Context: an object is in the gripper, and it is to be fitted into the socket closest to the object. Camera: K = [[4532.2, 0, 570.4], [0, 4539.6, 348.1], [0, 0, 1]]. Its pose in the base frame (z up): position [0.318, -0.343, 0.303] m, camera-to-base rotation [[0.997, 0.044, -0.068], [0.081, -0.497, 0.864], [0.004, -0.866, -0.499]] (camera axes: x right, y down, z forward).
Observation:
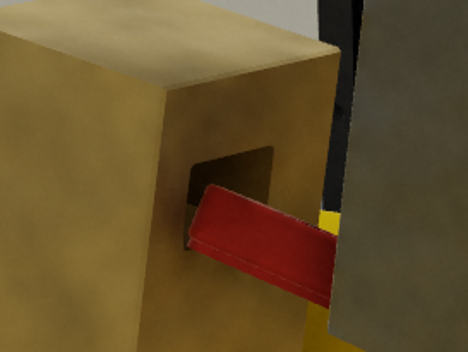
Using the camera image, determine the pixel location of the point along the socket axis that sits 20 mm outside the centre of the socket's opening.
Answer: (368, 248)
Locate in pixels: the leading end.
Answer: (207, 217)
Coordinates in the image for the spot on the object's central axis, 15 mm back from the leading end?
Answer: (312, 263)
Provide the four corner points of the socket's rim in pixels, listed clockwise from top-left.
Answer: (191, 164), (275, 144), (264, 229), (180, 252)
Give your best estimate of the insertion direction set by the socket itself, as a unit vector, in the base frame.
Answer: [-0.85, 0.52, 0.00]
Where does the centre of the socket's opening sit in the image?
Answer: (228, 197)
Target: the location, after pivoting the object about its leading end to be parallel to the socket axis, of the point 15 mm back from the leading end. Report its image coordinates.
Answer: (313, 256)
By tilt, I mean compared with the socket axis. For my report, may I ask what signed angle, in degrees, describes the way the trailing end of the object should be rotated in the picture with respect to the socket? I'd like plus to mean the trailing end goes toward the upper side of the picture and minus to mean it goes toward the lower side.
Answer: +3°
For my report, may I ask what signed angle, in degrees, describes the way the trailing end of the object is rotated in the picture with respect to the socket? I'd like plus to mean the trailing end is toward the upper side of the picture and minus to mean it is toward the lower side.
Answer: -3°
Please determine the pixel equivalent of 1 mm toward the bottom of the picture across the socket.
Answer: 8.9
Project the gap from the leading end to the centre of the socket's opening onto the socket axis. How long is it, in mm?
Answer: 2.4 mm
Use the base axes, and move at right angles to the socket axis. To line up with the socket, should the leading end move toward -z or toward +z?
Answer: -z
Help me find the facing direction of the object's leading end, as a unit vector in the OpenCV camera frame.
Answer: [-0.81, -0.35, 0.48]
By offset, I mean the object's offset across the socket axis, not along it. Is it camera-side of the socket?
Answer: Yes.
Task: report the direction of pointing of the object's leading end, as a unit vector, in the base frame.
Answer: [-0.85, 0.52, 0.06]
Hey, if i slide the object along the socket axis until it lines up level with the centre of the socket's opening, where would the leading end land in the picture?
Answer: (191, 211)
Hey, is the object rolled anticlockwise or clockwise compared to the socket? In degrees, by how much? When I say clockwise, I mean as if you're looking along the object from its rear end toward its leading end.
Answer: clockwise, 22 deg
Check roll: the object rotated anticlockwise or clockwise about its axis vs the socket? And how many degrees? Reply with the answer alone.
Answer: clockwise, 22 deg
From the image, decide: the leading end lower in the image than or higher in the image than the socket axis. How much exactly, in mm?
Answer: lower, 2.9 mm
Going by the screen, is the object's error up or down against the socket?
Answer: The error is down on the screen.
